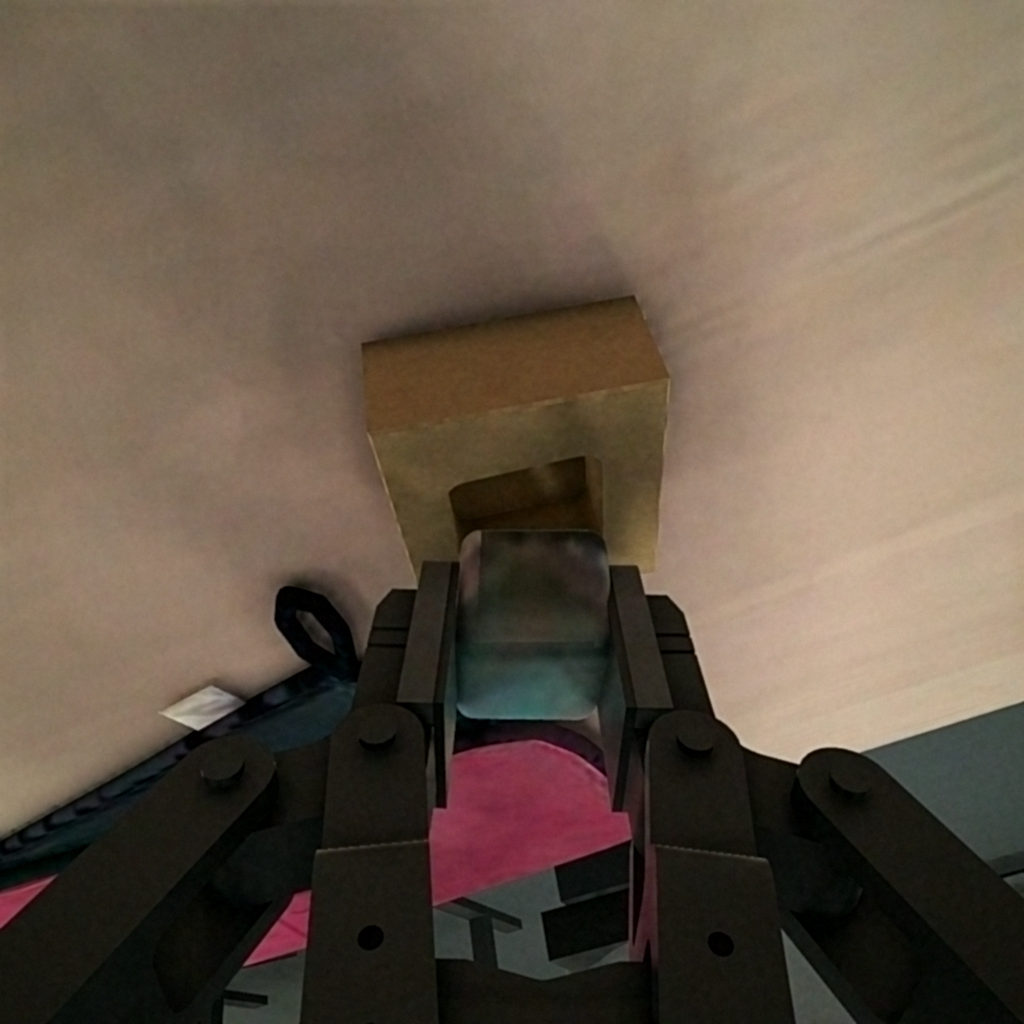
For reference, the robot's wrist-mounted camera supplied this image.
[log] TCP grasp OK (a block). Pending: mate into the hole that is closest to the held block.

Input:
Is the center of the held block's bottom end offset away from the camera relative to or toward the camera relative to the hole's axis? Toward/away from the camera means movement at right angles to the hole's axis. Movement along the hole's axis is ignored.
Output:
away

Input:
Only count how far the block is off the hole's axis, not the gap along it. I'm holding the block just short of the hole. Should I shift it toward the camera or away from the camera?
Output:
I should shift it toward the camera.

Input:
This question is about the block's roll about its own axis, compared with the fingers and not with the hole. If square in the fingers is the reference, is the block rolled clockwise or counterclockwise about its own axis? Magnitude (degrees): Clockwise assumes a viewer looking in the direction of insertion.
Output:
clockwise, 1°

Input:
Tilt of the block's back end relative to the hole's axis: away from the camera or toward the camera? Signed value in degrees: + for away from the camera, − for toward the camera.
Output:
-2

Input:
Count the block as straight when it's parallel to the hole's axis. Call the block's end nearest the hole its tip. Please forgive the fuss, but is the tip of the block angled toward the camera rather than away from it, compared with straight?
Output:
No
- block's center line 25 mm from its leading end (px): (530, 686)

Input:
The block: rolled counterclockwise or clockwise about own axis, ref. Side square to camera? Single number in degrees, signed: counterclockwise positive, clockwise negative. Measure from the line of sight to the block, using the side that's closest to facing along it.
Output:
-4
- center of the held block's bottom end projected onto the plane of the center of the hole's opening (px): (525, 547)
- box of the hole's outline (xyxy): [439, 452, 603, 581]
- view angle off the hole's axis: 51°
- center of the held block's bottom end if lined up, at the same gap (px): (532, 540)
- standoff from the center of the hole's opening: 4.6 mm
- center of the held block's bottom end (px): (529, 566)

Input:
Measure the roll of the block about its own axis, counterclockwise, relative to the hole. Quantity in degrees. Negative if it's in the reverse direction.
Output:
-8

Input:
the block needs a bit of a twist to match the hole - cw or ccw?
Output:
ccw

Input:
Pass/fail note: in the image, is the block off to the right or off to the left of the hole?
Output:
Off to the left

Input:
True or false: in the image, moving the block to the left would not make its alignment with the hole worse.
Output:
False
